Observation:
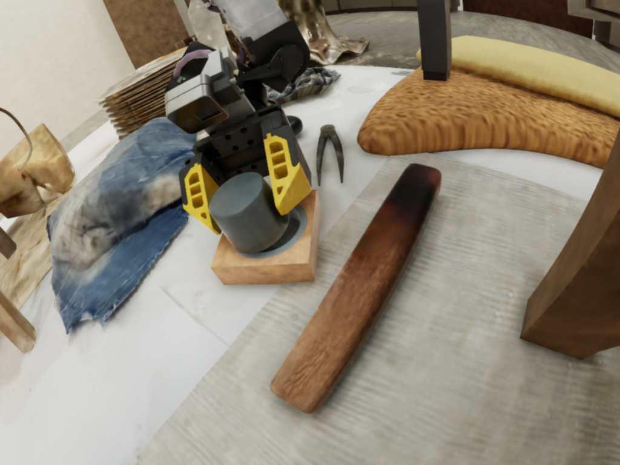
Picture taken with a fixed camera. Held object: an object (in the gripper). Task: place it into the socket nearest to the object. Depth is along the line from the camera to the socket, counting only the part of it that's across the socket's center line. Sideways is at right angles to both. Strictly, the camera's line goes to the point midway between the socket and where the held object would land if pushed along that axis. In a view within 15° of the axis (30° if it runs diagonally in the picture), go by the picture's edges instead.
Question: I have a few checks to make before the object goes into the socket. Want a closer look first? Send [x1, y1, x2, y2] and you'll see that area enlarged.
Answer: [190, 160, 330, 300]
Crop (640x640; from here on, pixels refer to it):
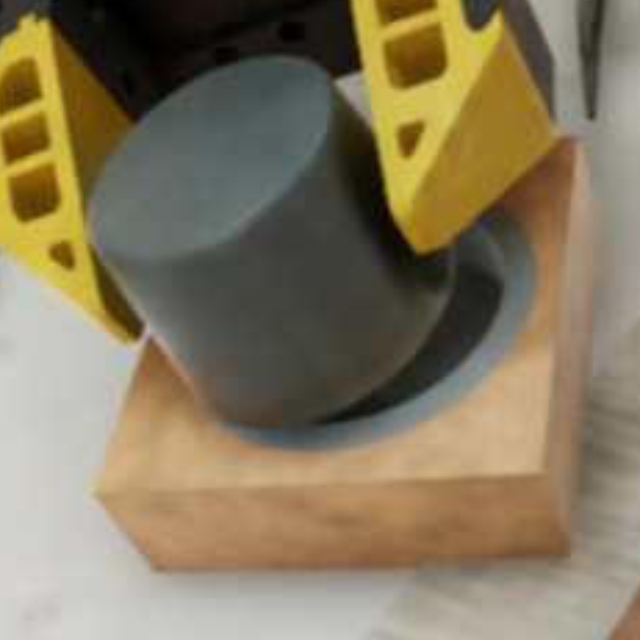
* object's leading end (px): (316, 304)
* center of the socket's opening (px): (355, 303)
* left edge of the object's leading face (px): (191, 383)
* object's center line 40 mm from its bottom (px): (213, 164)
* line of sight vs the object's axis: 51°
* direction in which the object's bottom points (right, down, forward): [0.35, 0.60, 0.72]
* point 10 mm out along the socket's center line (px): (339, 268)
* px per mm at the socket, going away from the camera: 3.3
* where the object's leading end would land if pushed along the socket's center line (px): (324, 320)
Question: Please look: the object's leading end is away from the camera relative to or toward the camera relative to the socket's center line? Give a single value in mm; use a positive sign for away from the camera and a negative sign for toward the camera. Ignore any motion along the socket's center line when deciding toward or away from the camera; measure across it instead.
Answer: -0.6
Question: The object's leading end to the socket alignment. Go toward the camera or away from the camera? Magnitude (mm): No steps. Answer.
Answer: away, 0.6 mm
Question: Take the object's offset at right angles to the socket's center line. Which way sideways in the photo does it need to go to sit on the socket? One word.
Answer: right
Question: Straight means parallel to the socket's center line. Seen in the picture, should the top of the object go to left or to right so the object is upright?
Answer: right
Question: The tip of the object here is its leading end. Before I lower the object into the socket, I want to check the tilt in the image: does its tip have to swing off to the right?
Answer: No
